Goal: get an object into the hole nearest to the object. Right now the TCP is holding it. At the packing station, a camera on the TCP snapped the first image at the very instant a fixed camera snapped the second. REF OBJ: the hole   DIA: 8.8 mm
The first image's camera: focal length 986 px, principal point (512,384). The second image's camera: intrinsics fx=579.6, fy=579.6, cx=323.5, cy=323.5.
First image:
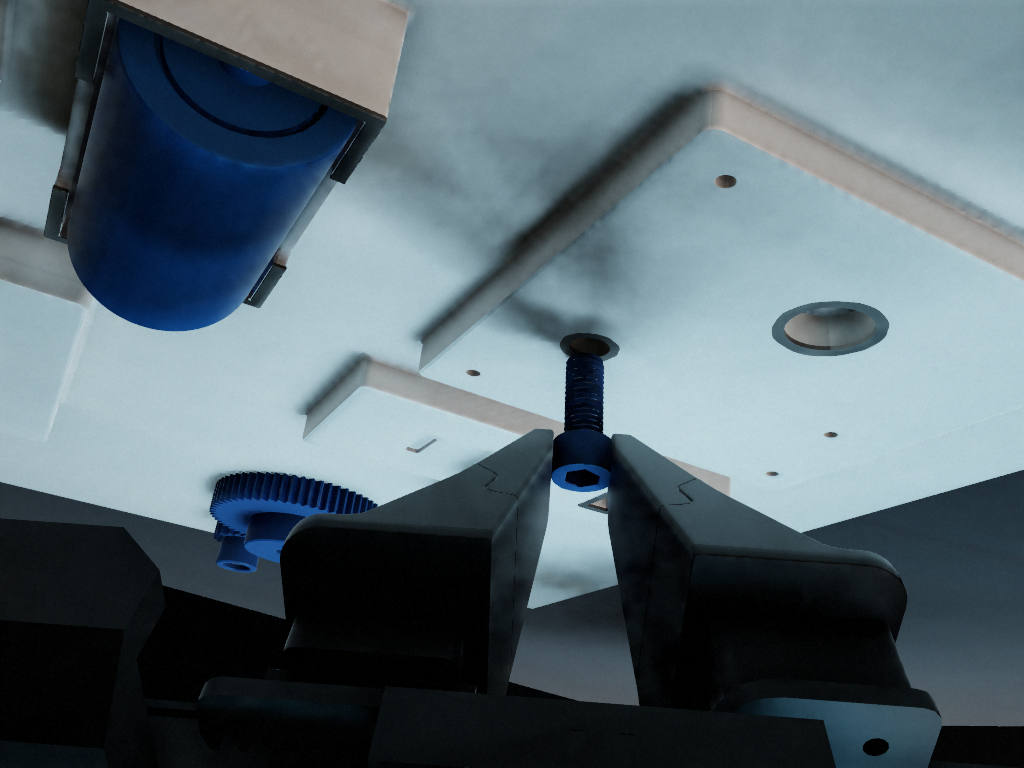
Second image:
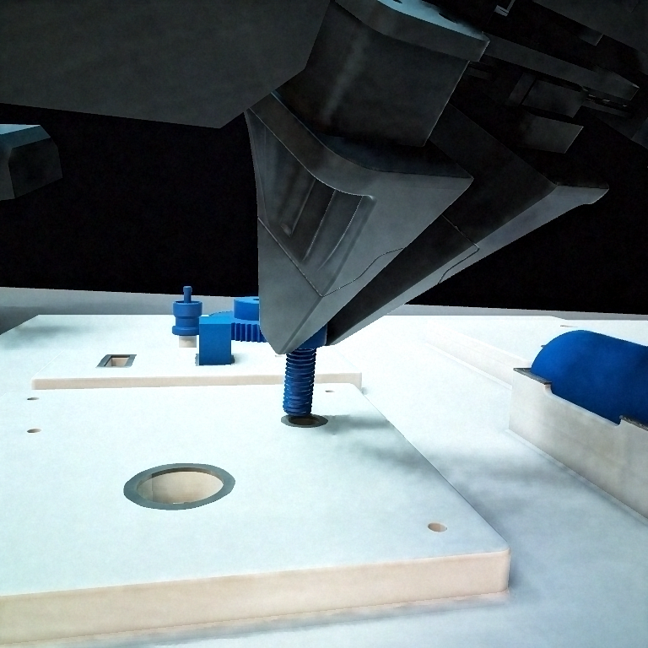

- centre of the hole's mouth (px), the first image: (589,347)
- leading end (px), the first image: (585,363)
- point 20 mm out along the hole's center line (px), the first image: (581,433)
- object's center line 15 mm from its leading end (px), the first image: (583,423)
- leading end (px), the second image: (296,410)
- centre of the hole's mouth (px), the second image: (303,420)
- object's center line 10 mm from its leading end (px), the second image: (299,376)
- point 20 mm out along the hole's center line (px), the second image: (305,349)
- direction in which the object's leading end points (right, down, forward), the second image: [-0.07, 0.96, 0.27]
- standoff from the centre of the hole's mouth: 2 mm
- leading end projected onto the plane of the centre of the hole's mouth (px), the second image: (296,416)
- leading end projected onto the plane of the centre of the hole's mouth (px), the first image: (585,355)
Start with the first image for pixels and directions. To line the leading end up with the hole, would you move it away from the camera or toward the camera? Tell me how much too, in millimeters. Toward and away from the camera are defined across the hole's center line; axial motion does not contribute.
toward, 4 mm
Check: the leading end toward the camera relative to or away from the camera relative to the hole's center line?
away
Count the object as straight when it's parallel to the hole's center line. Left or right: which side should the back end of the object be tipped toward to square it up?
Left
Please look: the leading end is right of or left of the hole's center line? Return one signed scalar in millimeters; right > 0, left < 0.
-1
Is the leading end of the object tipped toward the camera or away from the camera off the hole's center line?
away
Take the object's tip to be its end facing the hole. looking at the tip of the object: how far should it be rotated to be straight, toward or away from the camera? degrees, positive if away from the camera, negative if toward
-7°
